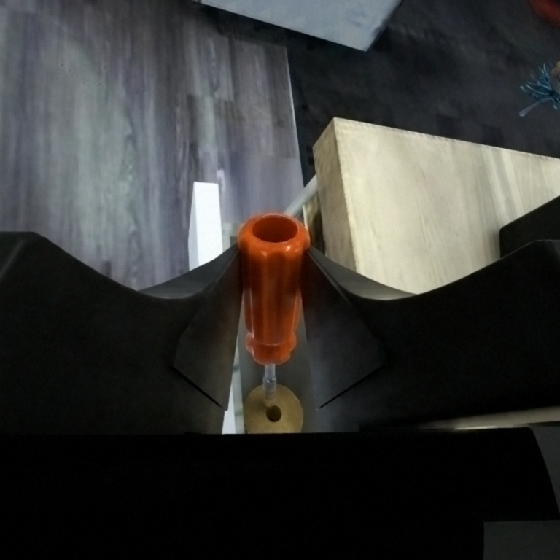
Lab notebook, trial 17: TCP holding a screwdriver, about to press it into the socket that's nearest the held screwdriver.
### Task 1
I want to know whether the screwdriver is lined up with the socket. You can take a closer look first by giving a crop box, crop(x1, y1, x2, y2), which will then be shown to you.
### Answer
crop(210, 340, 310, 440)
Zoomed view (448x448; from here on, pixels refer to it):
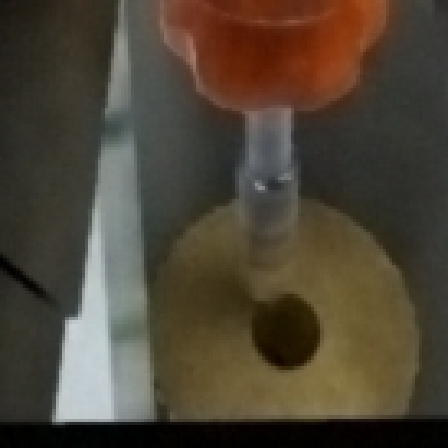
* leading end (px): (264, 301)
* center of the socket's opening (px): (286, 330)
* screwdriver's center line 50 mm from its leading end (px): (267, 190)
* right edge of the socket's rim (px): (321, 333)
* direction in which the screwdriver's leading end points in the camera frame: [-0.04, 0.70, 0.72]
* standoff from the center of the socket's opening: 1.9 mm
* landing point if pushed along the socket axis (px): (262, 305)
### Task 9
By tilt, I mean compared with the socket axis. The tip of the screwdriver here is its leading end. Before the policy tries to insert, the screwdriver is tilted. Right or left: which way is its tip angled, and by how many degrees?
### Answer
Right, 12 degrees
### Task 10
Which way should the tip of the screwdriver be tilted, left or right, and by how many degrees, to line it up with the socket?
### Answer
Left, 12 degrees
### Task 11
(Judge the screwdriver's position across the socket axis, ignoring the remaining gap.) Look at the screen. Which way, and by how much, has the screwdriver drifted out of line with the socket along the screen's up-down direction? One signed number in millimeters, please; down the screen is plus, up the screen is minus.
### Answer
-4.3 mm
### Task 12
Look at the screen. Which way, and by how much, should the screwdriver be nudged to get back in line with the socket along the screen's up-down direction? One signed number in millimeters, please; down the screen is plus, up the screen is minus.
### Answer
+4.3 mm
